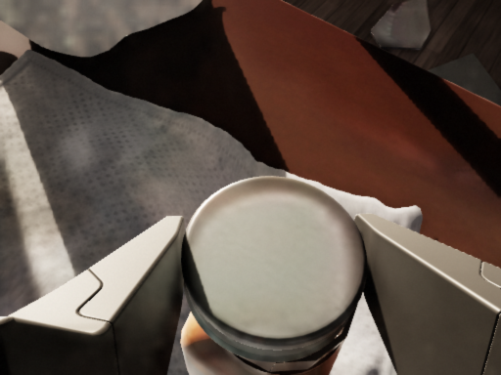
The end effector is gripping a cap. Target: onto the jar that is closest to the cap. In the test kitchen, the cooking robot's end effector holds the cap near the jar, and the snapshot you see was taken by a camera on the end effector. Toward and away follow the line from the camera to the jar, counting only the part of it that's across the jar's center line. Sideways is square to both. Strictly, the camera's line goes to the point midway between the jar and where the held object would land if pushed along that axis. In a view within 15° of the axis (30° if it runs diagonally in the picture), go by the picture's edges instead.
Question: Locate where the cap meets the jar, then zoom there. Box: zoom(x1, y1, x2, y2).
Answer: zoom(110, 65, 420, 375)
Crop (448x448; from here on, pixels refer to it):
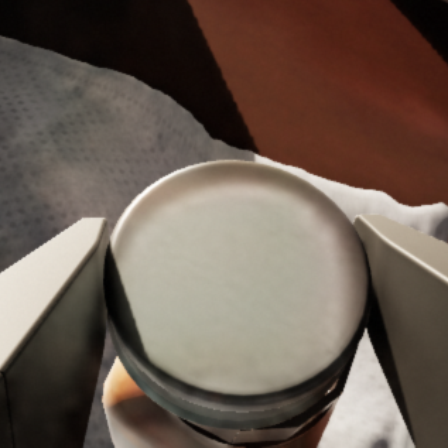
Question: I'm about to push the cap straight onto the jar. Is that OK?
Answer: No. Swing the cap's back end 3.6° right, pivoting on its leading end. Shift the cap 5 mm right. Then guide it straight on.
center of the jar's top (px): (255, 321)
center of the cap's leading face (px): (231, 301)
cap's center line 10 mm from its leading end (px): (237, 274)
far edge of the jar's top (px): (288, 238)
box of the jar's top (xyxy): [150, 230, 357, 431]
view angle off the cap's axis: 24.7°
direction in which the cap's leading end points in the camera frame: [-0.05, 0.57, 0.82]
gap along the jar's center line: 2 mm
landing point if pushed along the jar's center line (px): (230, 305)
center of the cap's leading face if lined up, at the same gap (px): (257, 317)
